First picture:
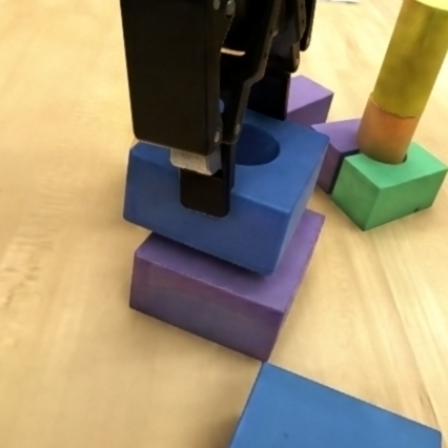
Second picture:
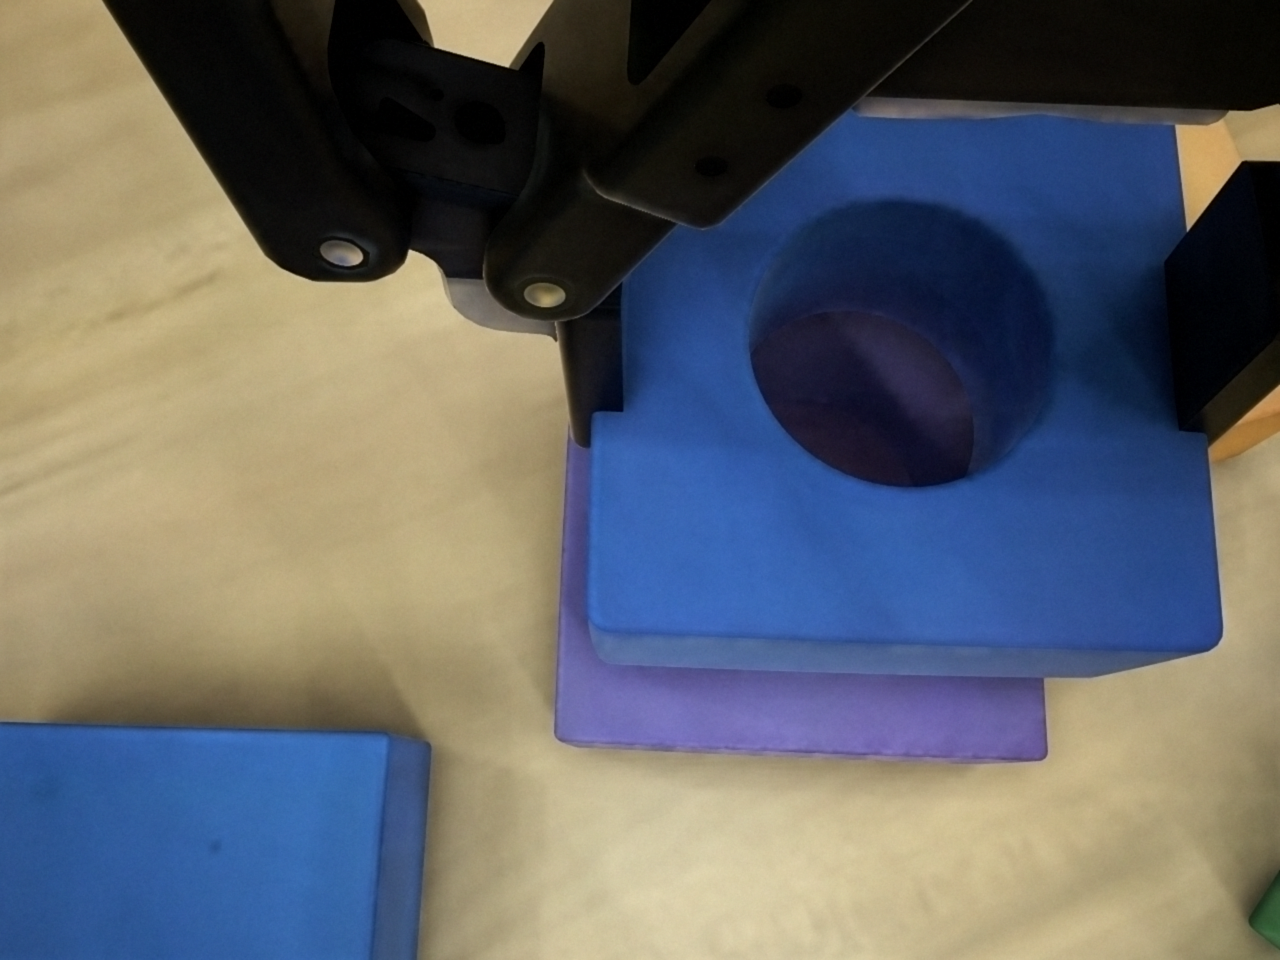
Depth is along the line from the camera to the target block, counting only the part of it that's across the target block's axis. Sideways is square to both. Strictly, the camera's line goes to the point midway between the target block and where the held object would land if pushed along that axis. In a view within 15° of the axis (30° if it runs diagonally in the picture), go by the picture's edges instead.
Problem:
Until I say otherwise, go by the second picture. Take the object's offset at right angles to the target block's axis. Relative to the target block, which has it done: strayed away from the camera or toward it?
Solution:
away
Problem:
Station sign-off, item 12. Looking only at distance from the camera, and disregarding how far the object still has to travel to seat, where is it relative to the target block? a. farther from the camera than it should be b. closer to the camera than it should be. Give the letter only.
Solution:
a
